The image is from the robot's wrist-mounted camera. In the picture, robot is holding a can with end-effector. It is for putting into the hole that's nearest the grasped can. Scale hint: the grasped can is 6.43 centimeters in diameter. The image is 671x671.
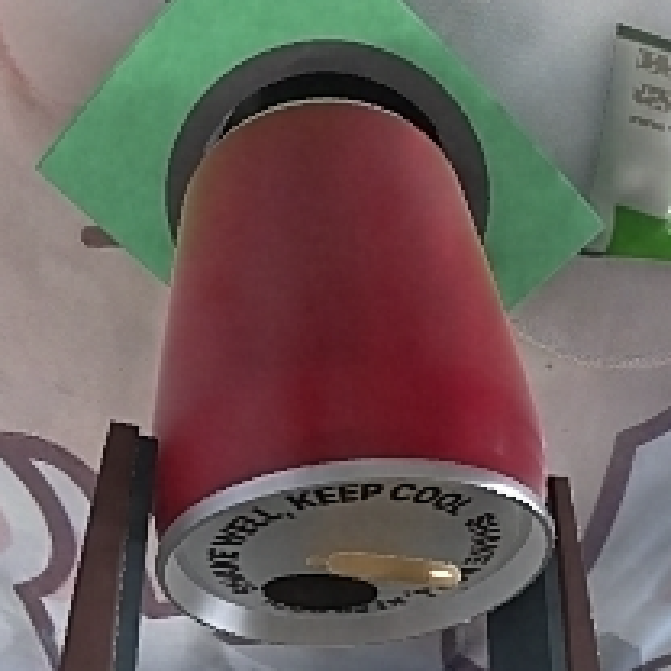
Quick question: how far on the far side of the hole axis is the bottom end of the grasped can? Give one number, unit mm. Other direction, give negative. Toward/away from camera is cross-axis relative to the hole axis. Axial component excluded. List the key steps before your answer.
Leading end at [322, 218], hole at [326, 205]
Gap along the axis ≈ 11.5 mm
Pushed straight in, it lands at [324, 203]
Its miss has a component of 0.9 px to the near side
Scale that way ≈ 3.88 px/mm
Offset = 0.9 / 3.88 = 0.2 mm
So: -0.2
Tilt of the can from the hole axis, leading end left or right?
Left
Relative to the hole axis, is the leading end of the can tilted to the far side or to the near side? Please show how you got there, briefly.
Leading end at [322, 218]
50 mm back along its center line: [338, 384]
If it were straight, that would be at [312, 310]
The difference has a component of 78.4 px to the far side
At about 5.08 px/mm, that's 78.4 / 5.08 = 15.4 mm
Its tail end leans asin(15.4 / 50) = 18° that way, so its leading end points to the near side
So: Near side
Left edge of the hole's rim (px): [195, 191]
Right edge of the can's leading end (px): [452, 223]
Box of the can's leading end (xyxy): [188, 99, 454, 313]
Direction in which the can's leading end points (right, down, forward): [-0.07, -0.67, 0.74]
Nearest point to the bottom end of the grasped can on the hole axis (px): [325, 219]
